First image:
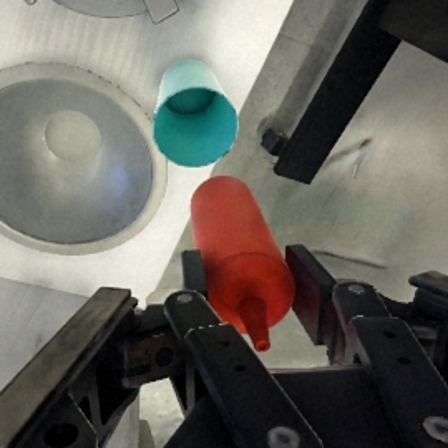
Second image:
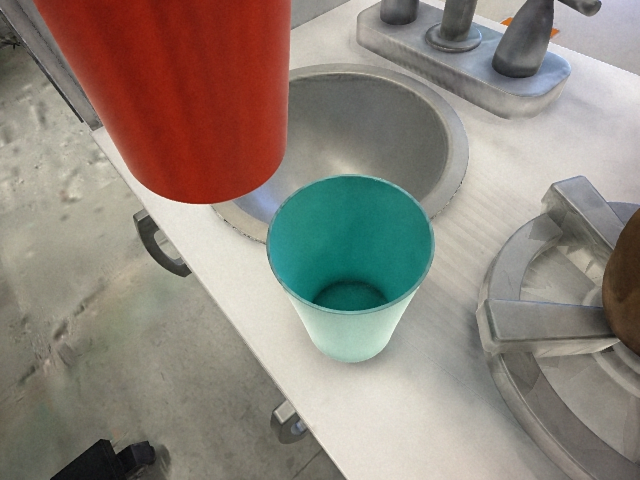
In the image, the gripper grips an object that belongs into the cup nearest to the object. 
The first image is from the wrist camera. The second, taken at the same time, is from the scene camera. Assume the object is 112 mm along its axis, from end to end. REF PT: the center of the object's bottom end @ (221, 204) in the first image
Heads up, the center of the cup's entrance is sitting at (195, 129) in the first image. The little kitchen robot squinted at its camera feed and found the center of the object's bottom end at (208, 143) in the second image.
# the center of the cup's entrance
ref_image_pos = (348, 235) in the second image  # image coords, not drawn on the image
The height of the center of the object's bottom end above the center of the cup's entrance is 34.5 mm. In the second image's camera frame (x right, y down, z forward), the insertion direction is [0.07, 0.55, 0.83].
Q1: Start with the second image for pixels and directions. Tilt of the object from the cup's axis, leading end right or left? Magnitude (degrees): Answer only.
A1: Left, 9 degrees

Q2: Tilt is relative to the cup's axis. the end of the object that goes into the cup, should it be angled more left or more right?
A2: right

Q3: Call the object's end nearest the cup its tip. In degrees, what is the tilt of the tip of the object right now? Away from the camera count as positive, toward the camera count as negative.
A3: +7°

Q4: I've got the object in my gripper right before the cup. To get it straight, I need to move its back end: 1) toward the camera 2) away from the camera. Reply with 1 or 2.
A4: 2

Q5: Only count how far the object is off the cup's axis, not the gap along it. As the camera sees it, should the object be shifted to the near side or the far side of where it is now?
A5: the near side

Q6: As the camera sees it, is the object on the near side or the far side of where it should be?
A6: the far side
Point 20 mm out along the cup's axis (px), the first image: (197, 145)
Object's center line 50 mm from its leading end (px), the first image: (234, 249)
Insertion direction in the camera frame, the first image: [-0.02, -0.61, 0.79]
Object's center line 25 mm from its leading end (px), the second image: (182, 31)
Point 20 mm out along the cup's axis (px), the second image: (348, 189)
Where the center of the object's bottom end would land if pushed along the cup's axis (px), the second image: (246, 231)
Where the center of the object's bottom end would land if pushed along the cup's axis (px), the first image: (214, 172)
